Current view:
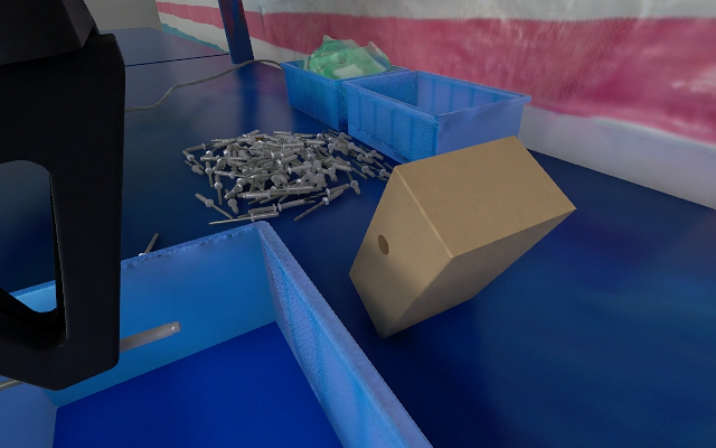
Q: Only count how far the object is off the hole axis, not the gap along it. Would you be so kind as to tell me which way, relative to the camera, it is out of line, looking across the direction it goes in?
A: Toward the camera
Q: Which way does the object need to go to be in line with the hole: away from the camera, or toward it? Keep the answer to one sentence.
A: It needs to go away from the camera.
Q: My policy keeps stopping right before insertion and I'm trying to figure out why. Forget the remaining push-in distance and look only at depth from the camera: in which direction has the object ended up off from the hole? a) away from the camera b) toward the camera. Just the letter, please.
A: b
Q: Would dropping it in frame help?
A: No
